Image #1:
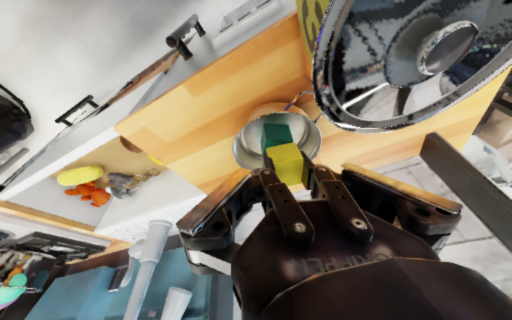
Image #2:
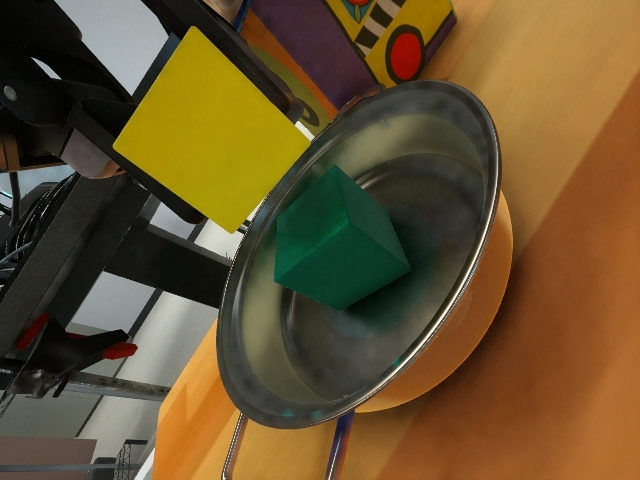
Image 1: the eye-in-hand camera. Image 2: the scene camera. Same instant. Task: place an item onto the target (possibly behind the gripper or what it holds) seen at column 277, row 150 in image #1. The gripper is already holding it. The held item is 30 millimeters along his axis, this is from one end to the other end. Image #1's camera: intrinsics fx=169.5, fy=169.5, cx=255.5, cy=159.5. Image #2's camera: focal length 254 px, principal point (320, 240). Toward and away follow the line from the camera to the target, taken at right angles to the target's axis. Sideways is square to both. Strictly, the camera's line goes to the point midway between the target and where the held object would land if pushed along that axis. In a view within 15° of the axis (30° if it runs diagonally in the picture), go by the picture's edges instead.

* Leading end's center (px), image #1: (281, 156)
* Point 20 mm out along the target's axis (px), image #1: (280, 164)
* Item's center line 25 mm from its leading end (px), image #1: (287, 171)
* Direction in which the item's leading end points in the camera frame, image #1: [-0.07, -0.56, 0.83]
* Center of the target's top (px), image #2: (304, 219)
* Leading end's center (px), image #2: (273, 181)
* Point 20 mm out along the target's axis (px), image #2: (247, 181)
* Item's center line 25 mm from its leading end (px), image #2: (194, 113)
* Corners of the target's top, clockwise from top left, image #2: (276, 217), (334, 162), (349, 222), (271, 282)
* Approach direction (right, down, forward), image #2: [0.71, 0.46, 0.53]
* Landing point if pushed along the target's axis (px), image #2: (308, 206)
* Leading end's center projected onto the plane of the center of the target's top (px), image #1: (279, 147)
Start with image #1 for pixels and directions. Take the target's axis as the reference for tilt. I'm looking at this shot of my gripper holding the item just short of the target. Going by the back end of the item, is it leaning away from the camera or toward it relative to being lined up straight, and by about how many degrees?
Toward the camera, 13.2°
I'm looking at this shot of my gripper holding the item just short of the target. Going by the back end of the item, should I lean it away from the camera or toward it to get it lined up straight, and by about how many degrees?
Away from the camera, 13.2°
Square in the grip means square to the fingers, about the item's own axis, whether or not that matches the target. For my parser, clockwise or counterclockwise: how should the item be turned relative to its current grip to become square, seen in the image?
clockwise
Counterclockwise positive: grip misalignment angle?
+10.5°
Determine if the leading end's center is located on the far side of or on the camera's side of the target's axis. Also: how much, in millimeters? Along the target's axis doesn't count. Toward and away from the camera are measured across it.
Camera's side, 3.3 mm
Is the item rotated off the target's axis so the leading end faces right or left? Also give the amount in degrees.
Left, 3.8°
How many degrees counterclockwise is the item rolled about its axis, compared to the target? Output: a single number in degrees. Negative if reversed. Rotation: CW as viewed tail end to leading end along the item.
+17.5
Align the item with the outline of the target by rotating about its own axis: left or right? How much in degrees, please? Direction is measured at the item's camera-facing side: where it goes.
Right, 17.5°
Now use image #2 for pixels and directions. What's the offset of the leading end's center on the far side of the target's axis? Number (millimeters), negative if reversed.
+2.7
